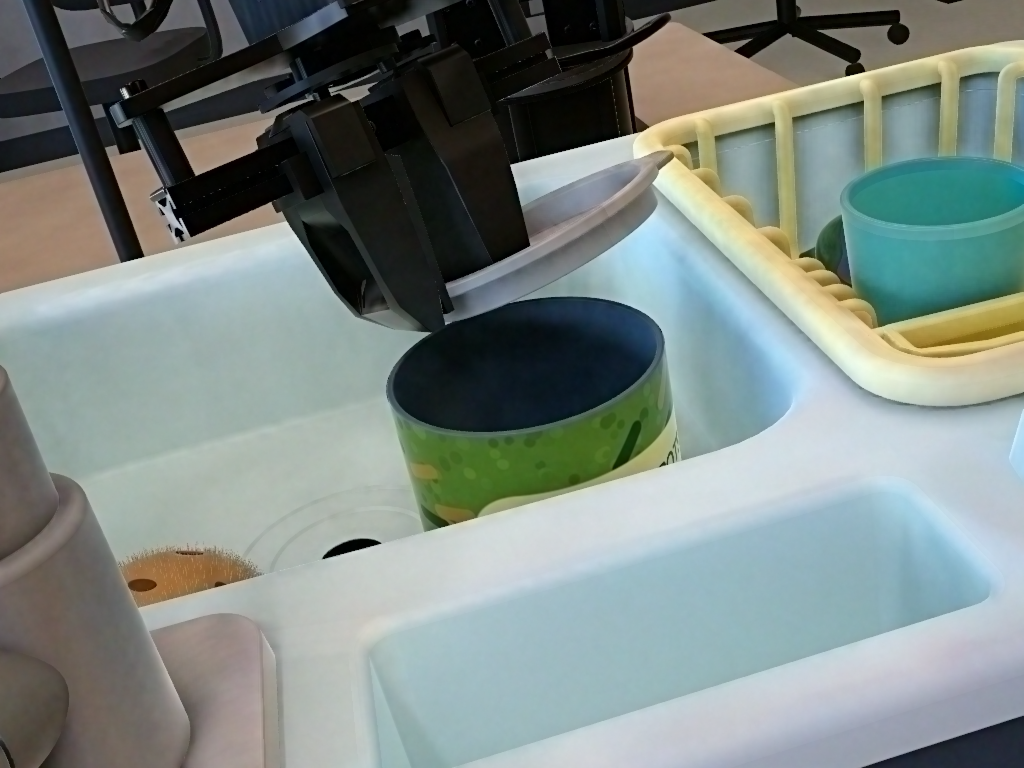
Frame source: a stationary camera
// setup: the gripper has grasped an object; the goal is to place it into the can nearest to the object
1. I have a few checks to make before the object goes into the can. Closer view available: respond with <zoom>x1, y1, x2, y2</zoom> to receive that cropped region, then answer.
<zoom>240, 0, 860, 620</zoom>
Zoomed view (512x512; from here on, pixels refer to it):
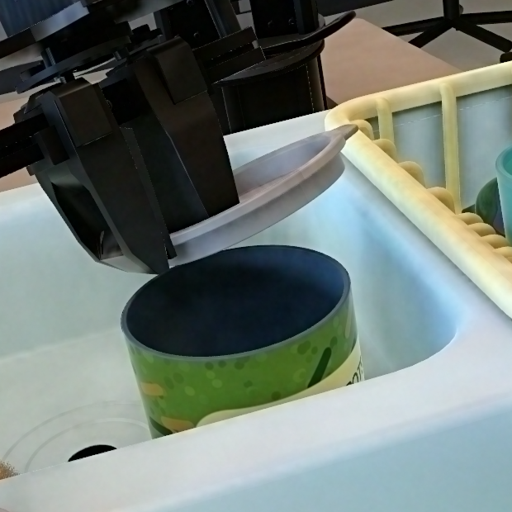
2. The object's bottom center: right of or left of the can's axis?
Right
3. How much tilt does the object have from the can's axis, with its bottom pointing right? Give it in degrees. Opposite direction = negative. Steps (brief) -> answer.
Bottom at (252, 214)
10 mm back along its center line: (236, 183)
If it were straight, that would be at (246, 181)
The difference has a component of 10.0 px left
At about 3.54 px/mm, that's 10.0 / 3.54 = 2.8 mm
Its back end leans asin(2.8 / 10) = 16° that way, so its bottom points right
So: +16
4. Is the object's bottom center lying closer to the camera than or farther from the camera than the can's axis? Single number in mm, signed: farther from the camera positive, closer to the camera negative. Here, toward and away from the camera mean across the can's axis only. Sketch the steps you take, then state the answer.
Bottom at (252, 214), can at (234, 296)
Gap along the axis ≈ 12.6 mm
Pushed straight in, it lands at (259, 253)
Its miss has a component of 37.3 px farther from the camera
Scale that way ≈ 1.56 px/mm
Offset = 37.3 / 1.56 = 23.9 mm
So: +23.9
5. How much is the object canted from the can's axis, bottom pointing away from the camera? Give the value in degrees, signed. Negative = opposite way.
-12
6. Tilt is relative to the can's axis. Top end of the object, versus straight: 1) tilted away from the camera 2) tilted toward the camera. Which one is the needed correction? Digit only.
2
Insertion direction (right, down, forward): [0.18, 0.86, 0.48]
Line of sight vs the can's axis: 63°
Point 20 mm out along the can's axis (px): (220, 229)
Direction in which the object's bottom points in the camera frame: [0.46, 0.85, 0.26]
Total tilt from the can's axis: 20°
